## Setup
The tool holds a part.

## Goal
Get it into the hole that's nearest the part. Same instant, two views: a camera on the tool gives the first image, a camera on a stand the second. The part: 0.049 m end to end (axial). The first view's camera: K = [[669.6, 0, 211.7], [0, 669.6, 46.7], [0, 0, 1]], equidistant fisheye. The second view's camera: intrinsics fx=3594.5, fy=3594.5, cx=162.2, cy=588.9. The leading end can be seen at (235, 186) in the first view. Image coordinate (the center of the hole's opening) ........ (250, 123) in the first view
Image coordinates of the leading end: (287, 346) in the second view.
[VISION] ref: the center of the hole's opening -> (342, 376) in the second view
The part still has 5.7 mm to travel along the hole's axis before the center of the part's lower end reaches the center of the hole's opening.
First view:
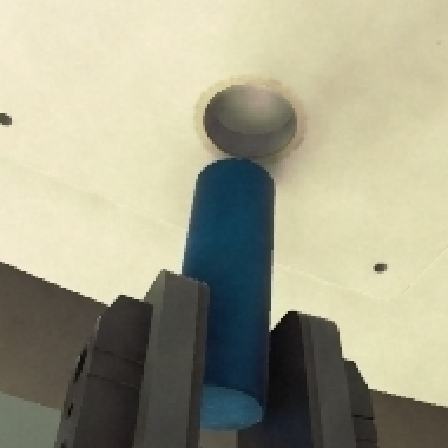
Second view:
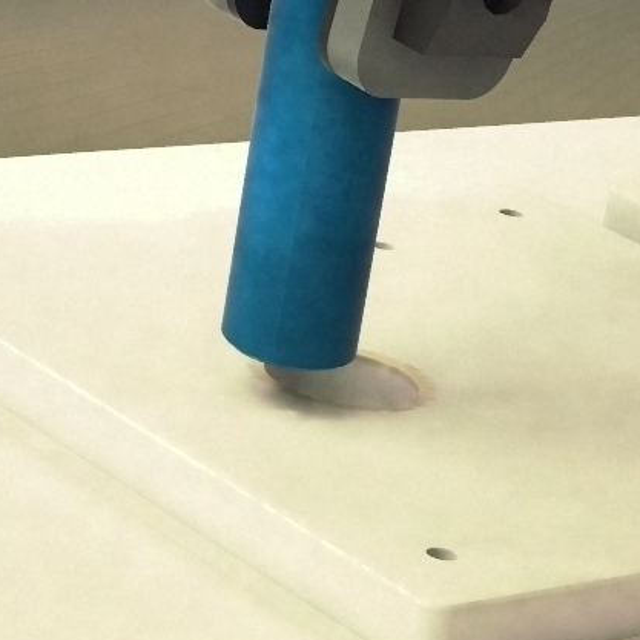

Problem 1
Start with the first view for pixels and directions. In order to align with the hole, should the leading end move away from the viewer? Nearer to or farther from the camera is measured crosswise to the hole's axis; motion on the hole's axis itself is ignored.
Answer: No
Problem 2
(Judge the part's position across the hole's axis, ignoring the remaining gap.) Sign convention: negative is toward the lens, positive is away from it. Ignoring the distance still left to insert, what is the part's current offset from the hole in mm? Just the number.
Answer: 11.6
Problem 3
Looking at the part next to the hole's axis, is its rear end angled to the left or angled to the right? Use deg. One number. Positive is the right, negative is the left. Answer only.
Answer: 1
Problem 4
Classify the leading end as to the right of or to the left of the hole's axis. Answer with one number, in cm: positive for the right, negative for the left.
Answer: -0.16
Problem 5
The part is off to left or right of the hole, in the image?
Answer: Left
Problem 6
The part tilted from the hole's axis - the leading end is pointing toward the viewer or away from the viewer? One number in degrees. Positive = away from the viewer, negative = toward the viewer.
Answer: -2
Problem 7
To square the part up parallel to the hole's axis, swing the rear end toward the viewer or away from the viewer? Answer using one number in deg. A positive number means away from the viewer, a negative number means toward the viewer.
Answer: -2
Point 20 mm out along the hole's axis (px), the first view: (243, 192)
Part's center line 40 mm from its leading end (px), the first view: (218, 360)
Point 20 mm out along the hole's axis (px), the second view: (371, 210)
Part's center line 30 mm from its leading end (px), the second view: (330, 89)
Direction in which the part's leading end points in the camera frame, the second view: [-0.14, 0.90, 0.42]
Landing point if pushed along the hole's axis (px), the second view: (279, 393)
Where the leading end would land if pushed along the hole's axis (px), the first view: (237, 168)
